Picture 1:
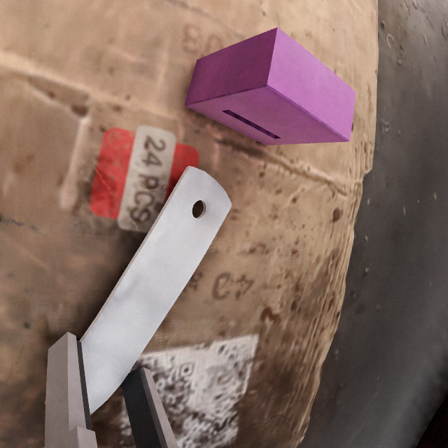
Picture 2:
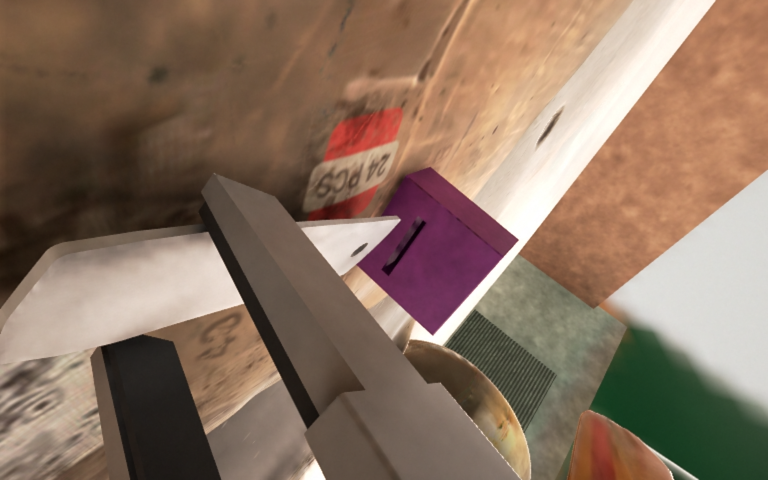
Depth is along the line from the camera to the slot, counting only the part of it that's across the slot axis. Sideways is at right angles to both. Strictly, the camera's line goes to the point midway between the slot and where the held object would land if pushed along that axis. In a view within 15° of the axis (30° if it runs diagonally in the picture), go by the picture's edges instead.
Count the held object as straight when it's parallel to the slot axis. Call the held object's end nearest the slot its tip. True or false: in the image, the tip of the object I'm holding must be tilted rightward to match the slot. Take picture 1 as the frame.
False

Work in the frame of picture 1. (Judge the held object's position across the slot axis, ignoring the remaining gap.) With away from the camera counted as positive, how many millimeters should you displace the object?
4 mm

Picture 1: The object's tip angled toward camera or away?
away

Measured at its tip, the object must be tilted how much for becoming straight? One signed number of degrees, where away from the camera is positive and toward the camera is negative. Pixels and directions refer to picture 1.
-11°

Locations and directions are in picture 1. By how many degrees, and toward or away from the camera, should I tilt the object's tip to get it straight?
11 degrees, toward the camera.

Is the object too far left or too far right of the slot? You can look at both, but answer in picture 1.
left

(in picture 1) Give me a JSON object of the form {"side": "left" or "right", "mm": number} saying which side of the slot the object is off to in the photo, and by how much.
{"side": "left", "mm": 11}
